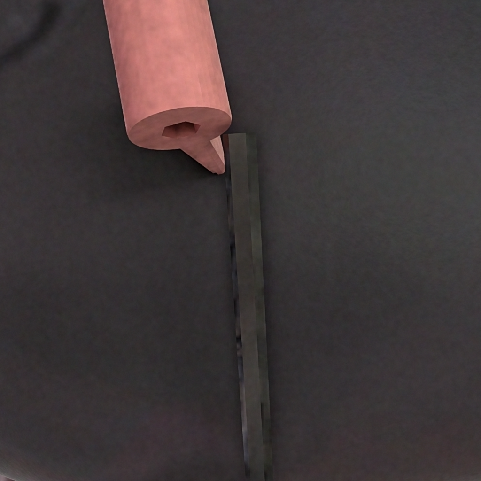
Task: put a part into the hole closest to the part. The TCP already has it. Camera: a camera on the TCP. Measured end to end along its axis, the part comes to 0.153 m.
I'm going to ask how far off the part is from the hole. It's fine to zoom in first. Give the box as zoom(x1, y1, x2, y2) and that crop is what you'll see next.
zoom(110, 50, 340, 280)
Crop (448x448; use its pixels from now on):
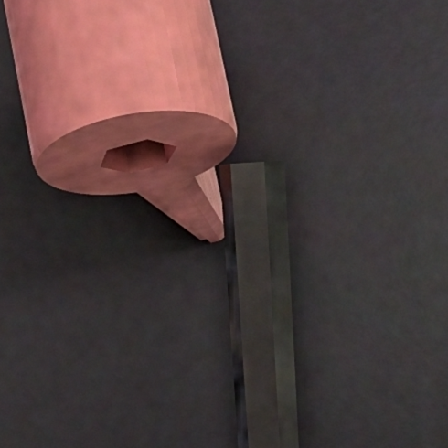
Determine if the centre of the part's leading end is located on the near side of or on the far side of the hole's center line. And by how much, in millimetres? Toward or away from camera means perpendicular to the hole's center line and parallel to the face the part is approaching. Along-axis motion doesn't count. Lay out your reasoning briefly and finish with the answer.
Leading end at [251, 162], hole at [138, 156]
Gap along the axis ≈ 1.8 mm
Pushed straight in, it lands at [247, 142]
Its miss has a component of 7.4 px to the far side
Scale that way ≈ 4.6 px/mm
Offset = 7.4 / 4.6 = 1.6 mm
So: 1.6 mm to the far side
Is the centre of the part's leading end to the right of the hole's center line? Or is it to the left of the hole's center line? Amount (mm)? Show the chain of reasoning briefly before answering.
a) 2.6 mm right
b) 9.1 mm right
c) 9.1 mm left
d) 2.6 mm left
Leading end at [251, 162], hole at [138, 156]
Gap along the axis ≈ 1.8 mm
Pushed straight in, it lands at [247, 142]
Its miss has a component of 109.9 px right
Scale that way ≈ 12.04 px/mm
Offset = 109.9 / 12.04 = 9.1 mm
So: b
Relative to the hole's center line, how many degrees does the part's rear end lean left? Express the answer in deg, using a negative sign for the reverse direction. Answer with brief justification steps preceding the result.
Leading end at [251, 162]
10 mm back along its center line: [258, 281]
If it were straight, that would be at [275, 277]
The difference has a component of 16.0 px left
At about 11.81 px/mm, that's 16.0 / 11.81 = 1.4 mm
Its rear end leans asin(1.4 / 10) = 8° that way, so its leading end points right
So: 8
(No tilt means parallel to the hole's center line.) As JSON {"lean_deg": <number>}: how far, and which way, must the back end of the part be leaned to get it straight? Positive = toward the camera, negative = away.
{"lean_deg": 20}
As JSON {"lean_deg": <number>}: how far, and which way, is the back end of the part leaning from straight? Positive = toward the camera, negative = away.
{"lean_deg": -20}
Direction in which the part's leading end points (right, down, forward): [-0.06, -0.97, -0.23]
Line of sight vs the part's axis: 89 degrees
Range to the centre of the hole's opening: 7.3 cm
